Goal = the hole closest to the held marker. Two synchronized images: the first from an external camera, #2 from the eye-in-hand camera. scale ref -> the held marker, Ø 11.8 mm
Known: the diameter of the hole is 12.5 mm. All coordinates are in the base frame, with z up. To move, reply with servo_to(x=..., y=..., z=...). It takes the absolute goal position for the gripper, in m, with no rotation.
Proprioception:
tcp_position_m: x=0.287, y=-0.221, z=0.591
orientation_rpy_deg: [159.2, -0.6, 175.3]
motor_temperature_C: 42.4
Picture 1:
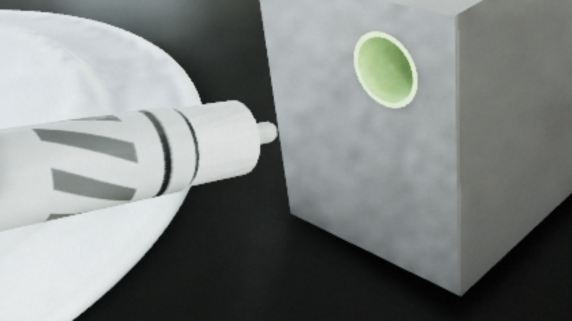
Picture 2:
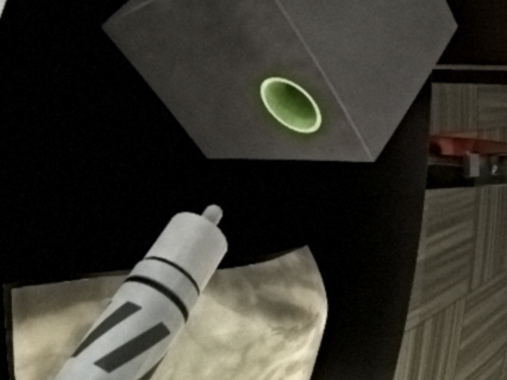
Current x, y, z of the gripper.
x=0.287, y=-0.221, z=0.591
